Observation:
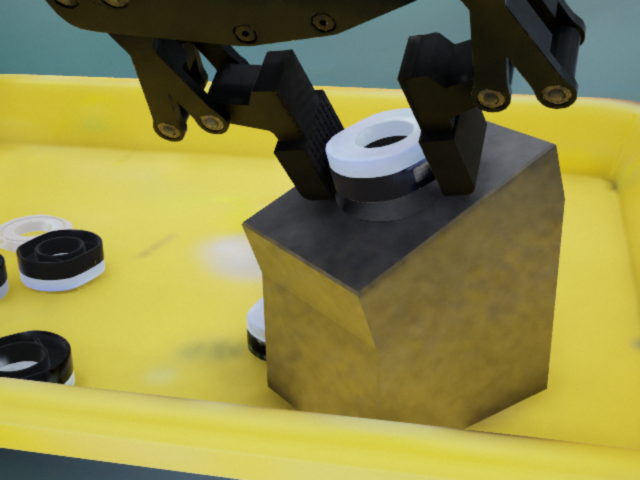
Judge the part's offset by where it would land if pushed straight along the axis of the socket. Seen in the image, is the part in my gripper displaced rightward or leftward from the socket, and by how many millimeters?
Leftward, 0.7 mm
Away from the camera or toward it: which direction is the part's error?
Toward the camera.
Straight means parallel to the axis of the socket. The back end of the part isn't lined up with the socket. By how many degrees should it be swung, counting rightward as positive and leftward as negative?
-2°
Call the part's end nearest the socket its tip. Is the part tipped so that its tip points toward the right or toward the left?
Its tip points toward the left.
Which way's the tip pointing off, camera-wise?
Toward the camera.
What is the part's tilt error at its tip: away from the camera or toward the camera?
The tip is off by 8° toward the camera.
